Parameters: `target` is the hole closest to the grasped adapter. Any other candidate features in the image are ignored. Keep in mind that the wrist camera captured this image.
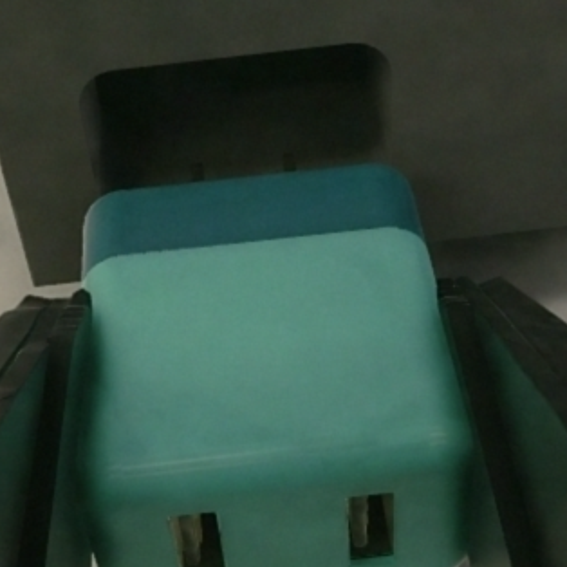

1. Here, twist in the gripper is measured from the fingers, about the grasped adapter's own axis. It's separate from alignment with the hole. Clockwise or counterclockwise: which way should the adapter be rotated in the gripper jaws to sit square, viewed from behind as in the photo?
Clockwise
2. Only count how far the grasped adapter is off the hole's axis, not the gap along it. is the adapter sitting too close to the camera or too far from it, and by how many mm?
too far from the camera, 4 mm
